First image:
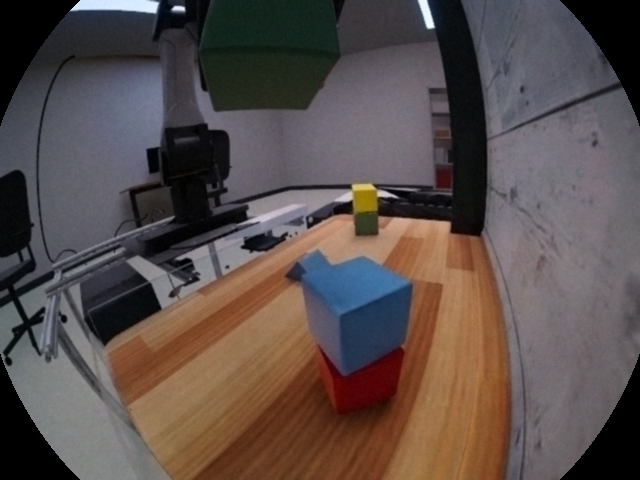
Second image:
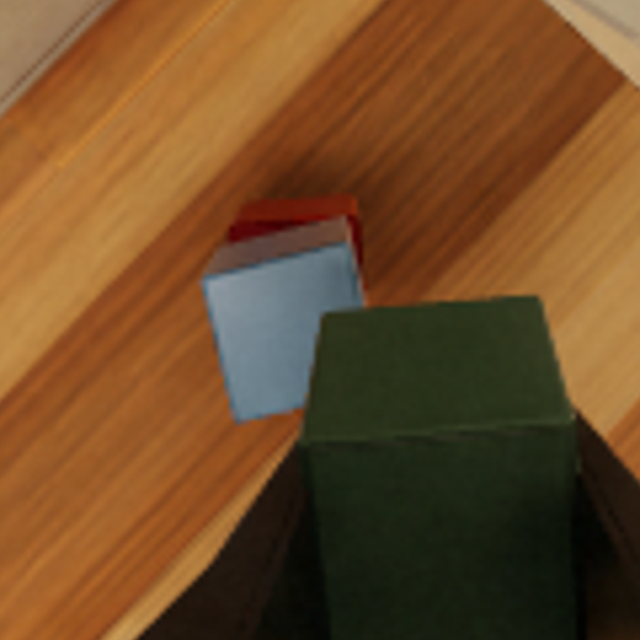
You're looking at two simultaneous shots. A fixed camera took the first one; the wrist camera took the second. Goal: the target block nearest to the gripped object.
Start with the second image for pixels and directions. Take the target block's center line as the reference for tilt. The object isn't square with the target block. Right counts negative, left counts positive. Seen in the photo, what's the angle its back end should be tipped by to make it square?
-5°

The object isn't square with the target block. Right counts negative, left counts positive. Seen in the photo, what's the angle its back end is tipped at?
5°

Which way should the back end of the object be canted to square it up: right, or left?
It should be canted right.

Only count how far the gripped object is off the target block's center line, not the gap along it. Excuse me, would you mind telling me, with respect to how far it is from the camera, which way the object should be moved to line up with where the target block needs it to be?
Farther from the camera

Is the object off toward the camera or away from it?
toward

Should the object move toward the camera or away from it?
away

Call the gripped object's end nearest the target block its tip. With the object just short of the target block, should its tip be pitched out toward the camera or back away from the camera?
Back away from the camera

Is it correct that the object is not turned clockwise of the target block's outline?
No

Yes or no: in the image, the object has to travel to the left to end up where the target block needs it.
Yes

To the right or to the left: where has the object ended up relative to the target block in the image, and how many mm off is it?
To the right, 22.6 mm

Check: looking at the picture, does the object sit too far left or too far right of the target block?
Too far right
